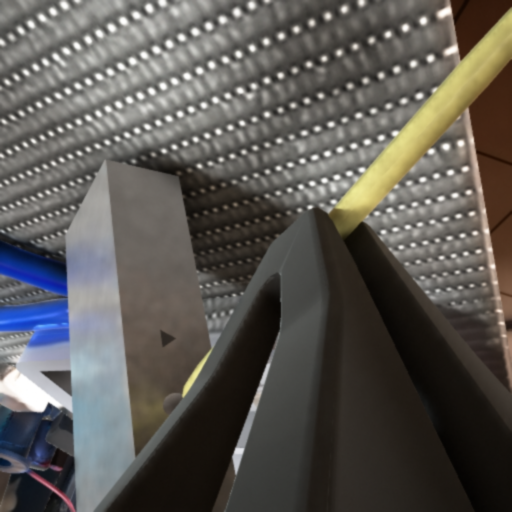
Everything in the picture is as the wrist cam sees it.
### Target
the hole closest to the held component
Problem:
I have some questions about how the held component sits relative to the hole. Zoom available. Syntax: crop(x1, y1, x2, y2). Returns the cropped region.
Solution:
crop(120, 350, 220, 450)
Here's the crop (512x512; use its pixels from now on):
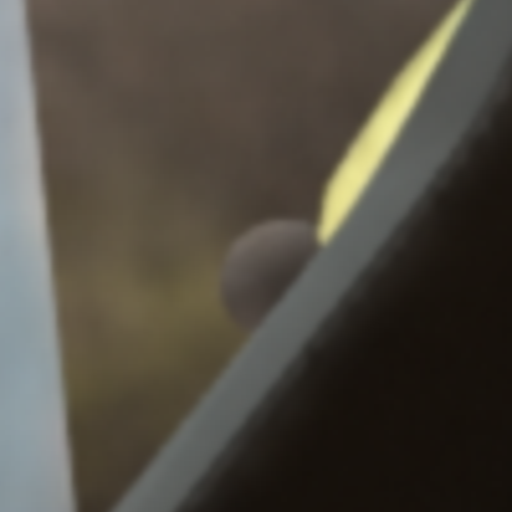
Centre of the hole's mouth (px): [286, 280]
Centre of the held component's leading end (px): [331, 237]
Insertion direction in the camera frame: [-0.56, 0.50, 0.66]
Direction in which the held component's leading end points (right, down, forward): [-0.56, 0.69, 0.46]
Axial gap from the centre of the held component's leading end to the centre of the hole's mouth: 4.8 mm
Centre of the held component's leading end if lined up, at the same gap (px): [331, 252]
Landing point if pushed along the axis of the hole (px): [286, 265]

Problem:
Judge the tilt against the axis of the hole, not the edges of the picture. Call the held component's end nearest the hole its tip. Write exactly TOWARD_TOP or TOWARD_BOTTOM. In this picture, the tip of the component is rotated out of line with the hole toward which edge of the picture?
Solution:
TOWARD_BOTTOM

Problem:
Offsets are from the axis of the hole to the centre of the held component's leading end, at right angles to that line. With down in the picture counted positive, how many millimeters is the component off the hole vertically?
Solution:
-0.7 mm
